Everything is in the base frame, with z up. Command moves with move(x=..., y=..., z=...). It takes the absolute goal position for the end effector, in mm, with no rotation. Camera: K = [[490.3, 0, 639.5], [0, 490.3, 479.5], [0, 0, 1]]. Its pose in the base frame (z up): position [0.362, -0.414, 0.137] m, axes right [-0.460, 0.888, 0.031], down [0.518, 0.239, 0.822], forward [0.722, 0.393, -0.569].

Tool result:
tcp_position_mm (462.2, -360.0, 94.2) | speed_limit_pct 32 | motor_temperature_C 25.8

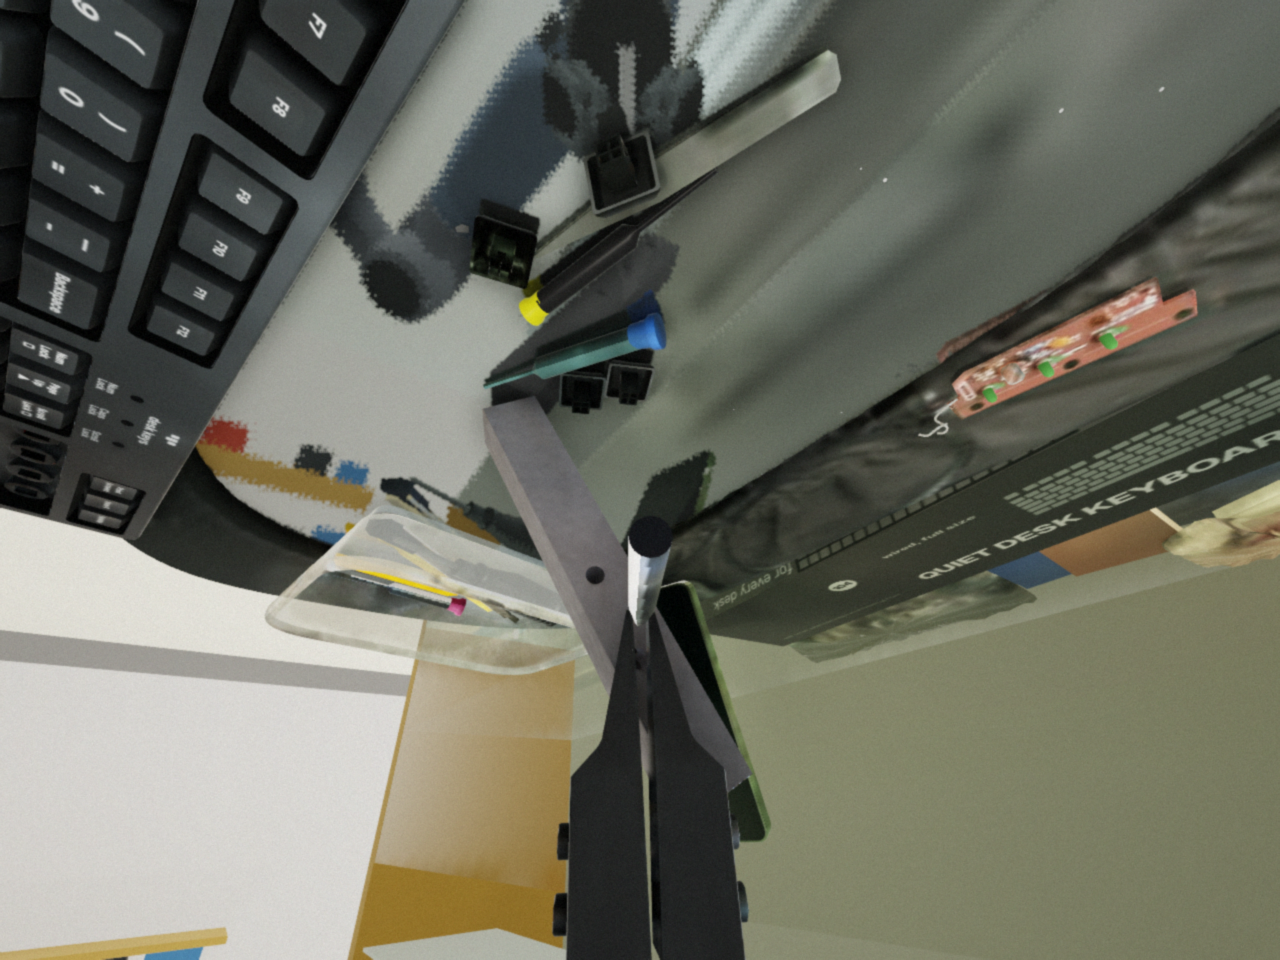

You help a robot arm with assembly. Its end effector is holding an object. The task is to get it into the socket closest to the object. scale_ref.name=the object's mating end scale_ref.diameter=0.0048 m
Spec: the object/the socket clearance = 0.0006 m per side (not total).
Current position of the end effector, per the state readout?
(462.2, -360.0, 94.2)

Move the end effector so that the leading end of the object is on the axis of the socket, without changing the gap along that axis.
move(x=460.9, y=-355.2, z=96.9)
